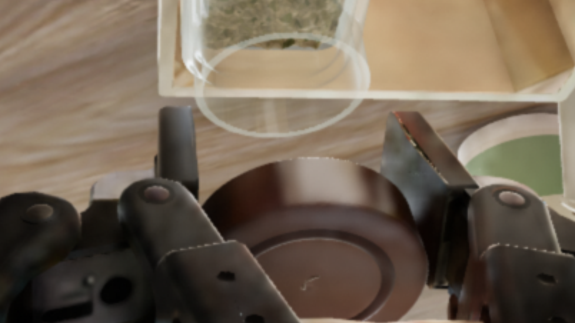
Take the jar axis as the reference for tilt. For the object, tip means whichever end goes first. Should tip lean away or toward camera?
toward
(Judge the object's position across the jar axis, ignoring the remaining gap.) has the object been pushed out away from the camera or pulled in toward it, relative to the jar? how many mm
pushed out away from the camera, 5.1 mm
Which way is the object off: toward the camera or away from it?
Away from the camera, 5.1 mm.
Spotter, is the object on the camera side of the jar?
No
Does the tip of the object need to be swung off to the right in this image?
Yes.
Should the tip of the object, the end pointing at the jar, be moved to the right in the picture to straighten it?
Yes
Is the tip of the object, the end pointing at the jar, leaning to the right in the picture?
No
